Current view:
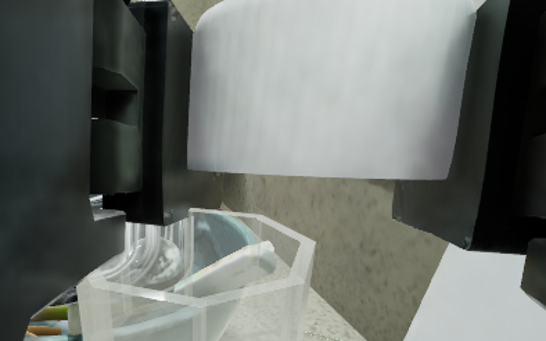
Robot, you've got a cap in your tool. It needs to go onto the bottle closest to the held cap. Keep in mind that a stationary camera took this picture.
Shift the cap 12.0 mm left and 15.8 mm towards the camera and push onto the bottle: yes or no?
No. Swing the cap's top 11.6° towards the camera, pivoting on its lower end. Then make that move, and slide it straight on.
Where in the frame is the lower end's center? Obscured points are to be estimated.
(306, 172)
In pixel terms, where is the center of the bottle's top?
(193, 244)
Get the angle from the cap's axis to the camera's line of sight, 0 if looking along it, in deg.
88.7
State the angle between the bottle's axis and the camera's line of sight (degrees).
67.4
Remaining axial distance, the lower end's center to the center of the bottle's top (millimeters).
4.0 mm
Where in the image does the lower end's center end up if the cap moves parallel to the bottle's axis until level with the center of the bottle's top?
(302, 203)
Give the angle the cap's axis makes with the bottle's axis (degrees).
11.7
